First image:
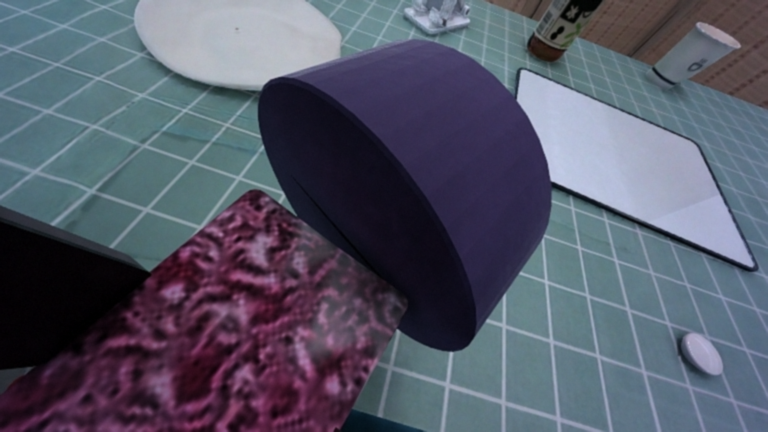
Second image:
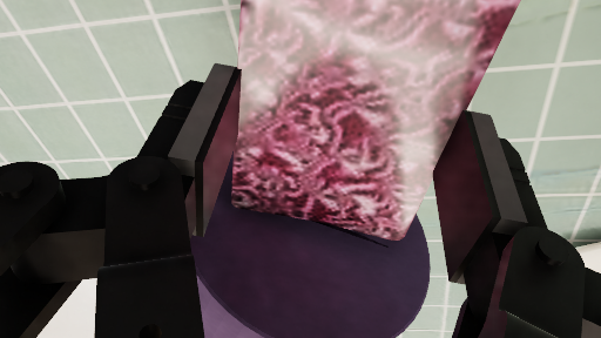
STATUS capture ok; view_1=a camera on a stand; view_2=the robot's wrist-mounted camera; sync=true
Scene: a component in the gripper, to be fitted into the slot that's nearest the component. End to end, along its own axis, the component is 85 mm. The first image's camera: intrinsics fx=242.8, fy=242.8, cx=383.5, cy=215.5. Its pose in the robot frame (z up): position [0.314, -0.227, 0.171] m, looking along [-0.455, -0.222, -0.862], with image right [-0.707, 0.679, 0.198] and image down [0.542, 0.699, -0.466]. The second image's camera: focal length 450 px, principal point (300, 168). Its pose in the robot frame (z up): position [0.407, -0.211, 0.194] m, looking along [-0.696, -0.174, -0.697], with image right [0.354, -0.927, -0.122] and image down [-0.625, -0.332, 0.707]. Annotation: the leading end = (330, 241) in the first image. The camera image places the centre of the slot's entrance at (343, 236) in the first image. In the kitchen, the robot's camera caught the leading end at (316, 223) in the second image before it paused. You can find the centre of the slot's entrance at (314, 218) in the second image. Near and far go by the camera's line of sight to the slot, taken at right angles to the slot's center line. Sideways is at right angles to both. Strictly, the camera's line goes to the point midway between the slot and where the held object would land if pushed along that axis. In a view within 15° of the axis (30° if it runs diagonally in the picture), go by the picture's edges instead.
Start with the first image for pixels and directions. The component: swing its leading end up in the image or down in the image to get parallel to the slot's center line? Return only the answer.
Down
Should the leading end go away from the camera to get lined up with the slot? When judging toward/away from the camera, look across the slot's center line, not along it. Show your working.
The first image: leading end at (330, 241), slot at (343, 236)
The second image: leading end at (316, 223), slot at (314, 218)
Let g be the gap along the axis, d the offset away from the first image's camera, and s the offset downward in the first image
s ≈ -1.1 mm
In the first image it looks 3.7 mm out along the axis: 0.96 g + 0.29 d = 3.7
In the second image it looks -0.8 mm out along the axis: 0.66 g + 0.75 d - 0.05 s = -0.8
Solving: g = 5.7 mm, d = -6.2 mm
So: Yes
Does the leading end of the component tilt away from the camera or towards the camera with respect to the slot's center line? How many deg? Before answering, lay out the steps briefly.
If it were straight, the component would be seen about 76° from end-on
It's seen about 75° from end-on
Its tail end leans 76 - 75 = 1° towards the camera, so its leading end points away from the camera
So: Away, 1°
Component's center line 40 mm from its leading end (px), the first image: (207, 384)
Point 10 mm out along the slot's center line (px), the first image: (317, 255)
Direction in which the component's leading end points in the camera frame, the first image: [0.54, -0.70, 0.47]
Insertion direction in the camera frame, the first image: [0.71, -0.54, 0.46]
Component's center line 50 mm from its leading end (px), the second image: (350, 96)
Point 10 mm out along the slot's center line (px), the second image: (325, 201)
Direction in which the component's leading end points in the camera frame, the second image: [-0.14, 0.71, 0.69]
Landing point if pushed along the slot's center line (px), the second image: (310, 232)
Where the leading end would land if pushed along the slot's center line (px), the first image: (346, 229)
